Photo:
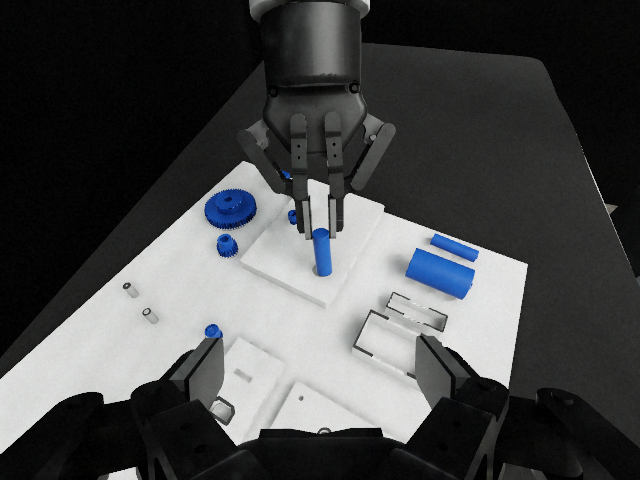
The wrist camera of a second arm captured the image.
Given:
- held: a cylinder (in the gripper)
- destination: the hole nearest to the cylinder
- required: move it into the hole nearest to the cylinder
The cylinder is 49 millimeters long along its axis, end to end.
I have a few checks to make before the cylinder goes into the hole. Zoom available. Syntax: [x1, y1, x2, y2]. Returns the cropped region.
[290, 210, 390, 310]
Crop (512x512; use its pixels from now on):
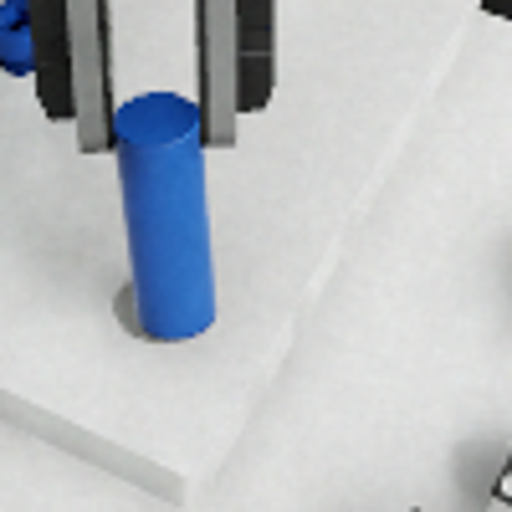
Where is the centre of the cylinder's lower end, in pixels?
(176, 313)
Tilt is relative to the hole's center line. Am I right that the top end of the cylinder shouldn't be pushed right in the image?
No
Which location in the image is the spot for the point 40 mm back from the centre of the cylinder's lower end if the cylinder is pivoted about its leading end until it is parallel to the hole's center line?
(179, 188)
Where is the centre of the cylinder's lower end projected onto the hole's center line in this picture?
(156, 292)
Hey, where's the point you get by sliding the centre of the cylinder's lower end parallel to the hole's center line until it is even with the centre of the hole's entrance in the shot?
(176, 327)
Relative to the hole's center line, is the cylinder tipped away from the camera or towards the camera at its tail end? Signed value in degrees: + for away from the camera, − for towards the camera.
12
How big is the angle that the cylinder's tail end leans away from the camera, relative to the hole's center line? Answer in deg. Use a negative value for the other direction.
12
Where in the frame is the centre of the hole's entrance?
(156, 306)
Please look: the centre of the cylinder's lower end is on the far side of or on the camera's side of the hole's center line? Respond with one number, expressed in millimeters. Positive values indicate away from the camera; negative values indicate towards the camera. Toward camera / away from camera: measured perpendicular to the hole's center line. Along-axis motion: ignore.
-4.9
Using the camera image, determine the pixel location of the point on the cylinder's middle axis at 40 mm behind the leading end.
(159, 157)
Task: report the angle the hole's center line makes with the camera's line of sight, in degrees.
34°
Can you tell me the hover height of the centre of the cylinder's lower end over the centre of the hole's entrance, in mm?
4.9 mm
